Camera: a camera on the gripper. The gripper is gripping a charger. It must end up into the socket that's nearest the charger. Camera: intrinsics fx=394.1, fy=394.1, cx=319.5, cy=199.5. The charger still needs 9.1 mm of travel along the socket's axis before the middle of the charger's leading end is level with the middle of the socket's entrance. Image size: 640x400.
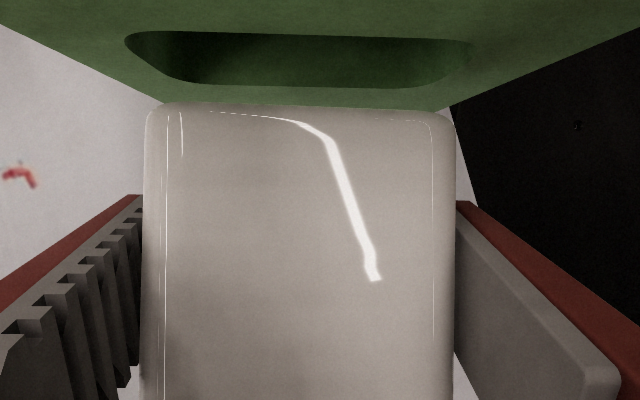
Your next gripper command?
Swing the charger's tail end 6° to the far side, pivoting on its leading end. Turn it 2° counterclockwise, as seen from its tail end. Then guide it straight in.

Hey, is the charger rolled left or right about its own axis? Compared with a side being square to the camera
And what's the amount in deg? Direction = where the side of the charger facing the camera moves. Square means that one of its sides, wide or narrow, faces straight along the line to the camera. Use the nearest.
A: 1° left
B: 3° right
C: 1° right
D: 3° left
B

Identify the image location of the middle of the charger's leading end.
[303, 122]

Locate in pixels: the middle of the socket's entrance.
[304, 67]

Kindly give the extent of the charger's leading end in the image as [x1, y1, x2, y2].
[132, 94, 471, 140]

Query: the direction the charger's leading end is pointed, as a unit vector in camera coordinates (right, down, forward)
[0.02, -1.00, 0.02]

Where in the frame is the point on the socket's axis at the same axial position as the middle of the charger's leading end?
[303, 121]

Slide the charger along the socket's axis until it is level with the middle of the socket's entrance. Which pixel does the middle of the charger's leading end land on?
[303, 68]

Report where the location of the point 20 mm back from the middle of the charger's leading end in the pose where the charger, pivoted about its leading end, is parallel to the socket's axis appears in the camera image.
[302, 237]

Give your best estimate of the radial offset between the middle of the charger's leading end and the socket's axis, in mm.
1 mm
